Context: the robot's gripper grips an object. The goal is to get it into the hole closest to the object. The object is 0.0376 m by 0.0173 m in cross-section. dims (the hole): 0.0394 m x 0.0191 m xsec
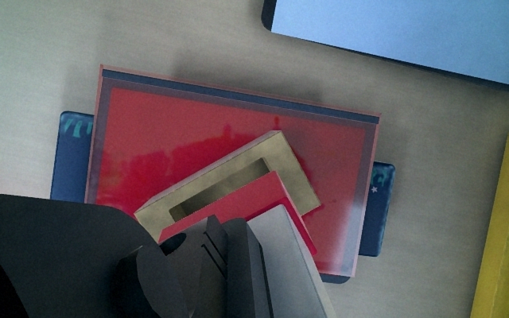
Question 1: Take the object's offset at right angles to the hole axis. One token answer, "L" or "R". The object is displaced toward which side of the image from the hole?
R
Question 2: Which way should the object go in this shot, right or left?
It should go left.
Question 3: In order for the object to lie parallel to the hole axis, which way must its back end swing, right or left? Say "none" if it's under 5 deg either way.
none
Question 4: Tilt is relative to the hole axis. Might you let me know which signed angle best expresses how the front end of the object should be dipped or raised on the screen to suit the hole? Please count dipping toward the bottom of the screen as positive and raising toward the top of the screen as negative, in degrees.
+12°
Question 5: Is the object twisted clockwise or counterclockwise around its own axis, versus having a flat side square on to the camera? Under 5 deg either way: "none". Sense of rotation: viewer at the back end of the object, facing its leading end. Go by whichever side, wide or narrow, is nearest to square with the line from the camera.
Counterclockwise
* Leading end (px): (231, 223)
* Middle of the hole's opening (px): (229, 205)
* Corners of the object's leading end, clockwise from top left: (160, 229), (274, 168), (301, 217), (191, 274)
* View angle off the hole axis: 12 deg
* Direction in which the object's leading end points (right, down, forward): [-0.08, -0.28, 0.96]
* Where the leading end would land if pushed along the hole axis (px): (231, 206)
